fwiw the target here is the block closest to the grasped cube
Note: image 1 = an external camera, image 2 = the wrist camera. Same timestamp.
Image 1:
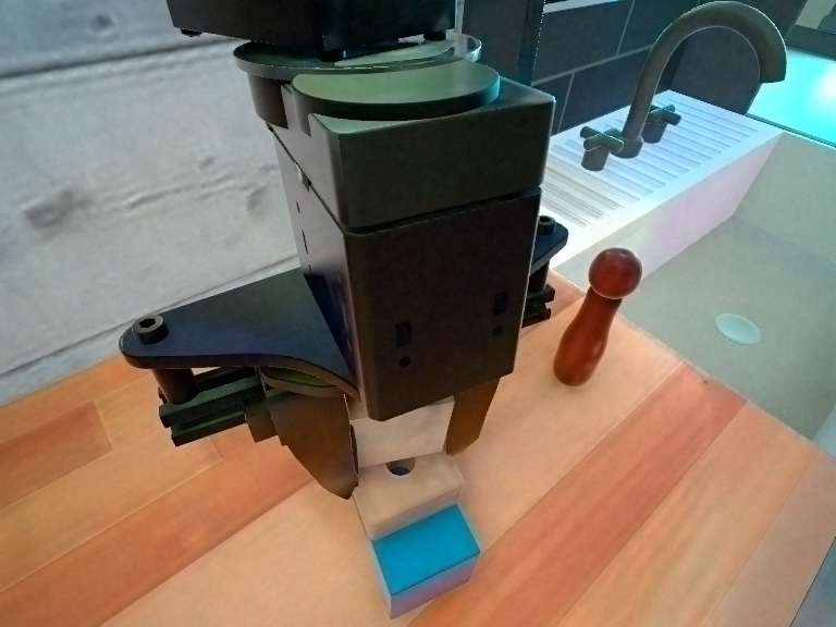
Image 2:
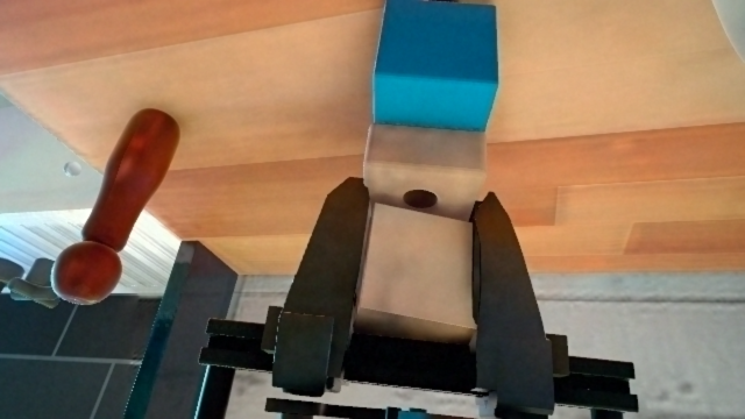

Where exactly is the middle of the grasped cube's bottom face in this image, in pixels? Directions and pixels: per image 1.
(383,417)

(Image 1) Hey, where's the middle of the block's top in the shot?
(399,458)

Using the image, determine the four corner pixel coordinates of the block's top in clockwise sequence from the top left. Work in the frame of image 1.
(335,436), (424,403), (467,482), (368,526)

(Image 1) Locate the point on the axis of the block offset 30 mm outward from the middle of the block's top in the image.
(400,402)

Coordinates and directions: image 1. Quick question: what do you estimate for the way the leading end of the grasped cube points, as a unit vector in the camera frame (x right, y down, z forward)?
[-0.07, 0.65, 0.75]

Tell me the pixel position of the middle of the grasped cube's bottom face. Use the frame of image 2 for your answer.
(417,242)

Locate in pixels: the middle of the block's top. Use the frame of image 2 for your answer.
(420,201)

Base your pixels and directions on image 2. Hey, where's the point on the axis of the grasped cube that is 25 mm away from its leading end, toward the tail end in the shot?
(410,327)

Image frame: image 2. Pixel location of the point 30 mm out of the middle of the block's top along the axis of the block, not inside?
(412,310)

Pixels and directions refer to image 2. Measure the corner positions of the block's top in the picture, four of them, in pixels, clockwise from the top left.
(361,163), (489,174), (468,234), (365,224)

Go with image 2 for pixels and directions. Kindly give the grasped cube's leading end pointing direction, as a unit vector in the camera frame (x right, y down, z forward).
[0.12, -0.80, 0.58]

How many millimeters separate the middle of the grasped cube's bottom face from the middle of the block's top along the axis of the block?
5.8 mm

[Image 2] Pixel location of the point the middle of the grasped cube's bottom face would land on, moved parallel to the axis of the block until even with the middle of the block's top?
(418,224)

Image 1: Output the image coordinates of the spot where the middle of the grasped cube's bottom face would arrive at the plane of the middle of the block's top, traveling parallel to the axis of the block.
(383,427)

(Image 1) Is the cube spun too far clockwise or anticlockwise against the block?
clockwise

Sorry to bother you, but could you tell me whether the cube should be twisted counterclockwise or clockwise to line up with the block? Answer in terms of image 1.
Counterclockwise

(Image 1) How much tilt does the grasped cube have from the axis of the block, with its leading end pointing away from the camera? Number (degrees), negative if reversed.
4

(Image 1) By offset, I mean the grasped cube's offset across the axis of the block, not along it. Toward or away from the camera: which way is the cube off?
Away from the camera

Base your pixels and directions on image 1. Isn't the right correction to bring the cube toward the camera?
Yes

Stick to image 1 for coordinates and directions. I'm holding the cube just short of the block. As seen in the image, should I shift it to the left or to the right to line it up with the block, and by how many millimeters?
To the right, 4.8 mm

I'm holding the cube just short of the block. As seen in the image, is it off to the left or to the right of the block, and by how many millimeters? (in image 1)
To the left, 4.8 mm

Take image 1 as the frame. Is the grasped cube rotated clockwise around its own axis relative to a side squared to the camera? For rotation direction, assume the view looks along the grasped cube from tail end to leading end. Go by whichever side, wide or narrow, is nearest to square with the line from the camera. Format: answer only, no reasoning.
no
